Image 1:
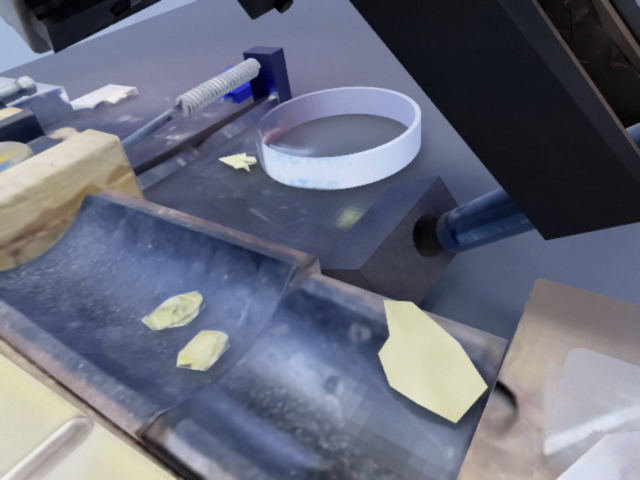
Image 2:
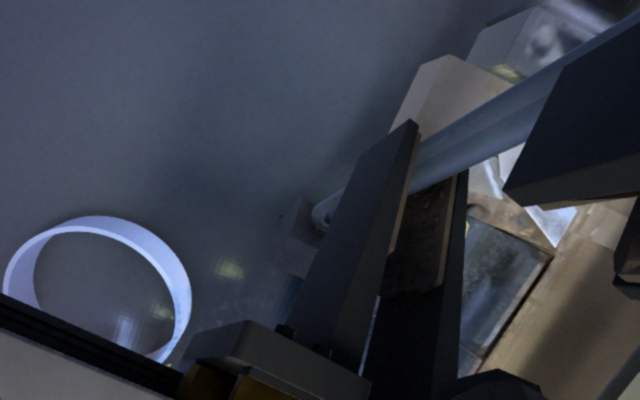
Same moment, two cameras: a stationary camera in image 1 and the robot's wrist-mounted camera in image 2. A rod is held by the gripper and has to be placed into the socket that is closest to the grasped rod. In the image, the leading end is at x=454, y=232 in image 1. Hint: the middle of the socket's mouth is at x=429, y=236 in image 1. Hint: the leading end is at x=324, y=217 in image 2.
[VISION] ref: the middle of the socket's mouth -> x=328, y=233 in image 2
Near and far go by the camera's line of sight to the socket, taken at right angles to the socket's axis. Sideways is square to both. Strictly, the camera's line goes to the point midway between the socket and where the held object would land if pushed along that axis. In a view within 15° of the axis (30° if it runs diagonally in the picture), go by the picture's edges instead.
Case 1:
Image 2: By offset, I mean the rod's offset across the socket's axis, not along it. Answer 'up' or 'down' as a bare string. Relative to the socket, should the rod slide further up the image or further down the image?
down
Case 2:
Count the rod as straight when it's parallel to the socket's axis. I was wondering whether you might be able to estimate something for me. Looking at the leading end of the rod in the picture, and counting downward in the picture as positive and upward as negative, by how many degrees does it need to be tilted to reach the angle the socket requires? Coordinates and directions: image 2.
+9°
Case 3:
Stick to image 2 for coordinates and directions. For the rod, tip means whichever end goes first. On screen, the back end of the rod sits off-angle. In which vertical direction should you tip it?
Up
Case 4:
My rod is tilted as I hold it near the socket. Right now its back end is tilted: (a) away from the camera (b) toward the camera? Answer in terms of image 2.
b
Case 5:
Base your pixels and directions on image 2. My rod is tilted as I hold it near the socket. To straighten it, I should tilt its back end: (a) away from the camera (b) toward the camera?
a
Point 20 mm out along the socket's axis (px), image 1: x=478, y=232
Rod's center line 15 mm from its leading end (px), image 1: x=483, y=221
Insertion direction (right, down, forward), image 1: [-0.51, 0.05, 0.86]
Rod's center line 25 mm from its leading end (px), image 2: x=355, y=201
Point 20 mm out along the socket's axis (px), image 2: x=353, y=212
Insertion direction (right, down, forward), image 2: [-0.53, 0.52, 0.67]
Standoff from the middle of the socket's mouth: 4.3 mm
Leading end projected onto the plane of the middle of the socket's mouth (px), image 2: x=319, y=221
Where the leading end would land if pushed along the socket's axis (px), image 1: x=444, y=233
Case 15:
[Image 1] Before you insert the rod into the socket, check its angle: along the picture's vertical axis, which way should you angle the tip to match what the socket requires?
Up
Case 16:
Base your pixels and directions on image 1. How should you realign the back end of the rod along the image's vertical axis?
Tilt it down
